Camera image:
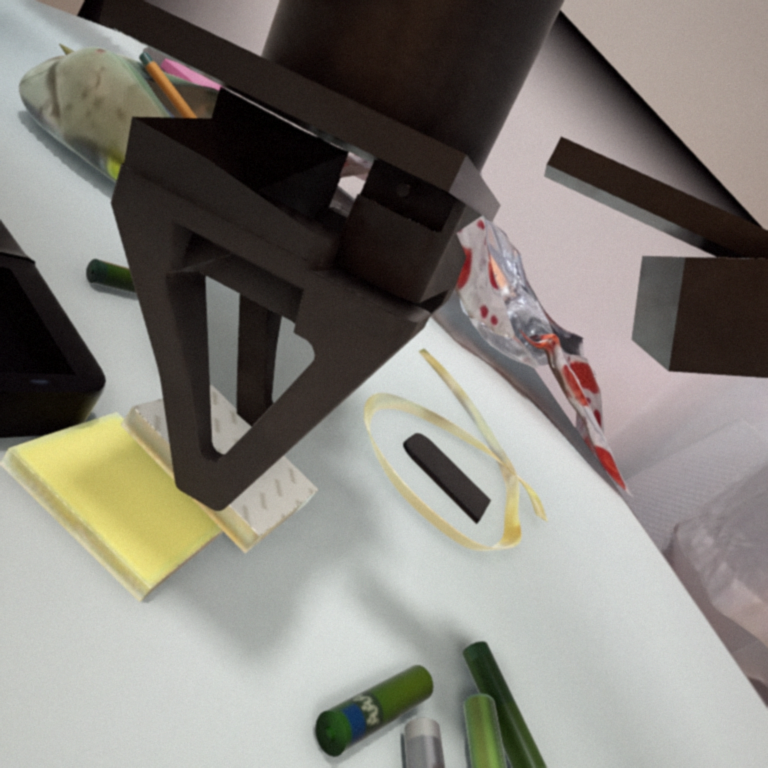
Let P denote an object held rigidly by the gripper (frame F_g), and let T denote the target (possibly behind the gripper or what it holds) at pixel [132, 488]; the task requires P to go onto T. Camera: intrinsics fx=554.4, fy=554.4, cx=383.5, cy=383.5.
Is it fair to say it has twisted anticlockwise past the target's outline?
No

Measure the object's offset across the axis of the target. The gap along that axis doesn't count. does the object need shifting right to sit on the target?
no

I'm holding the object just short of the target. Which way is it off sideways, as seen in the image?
Right.

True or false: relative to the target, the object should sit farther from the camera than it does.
False
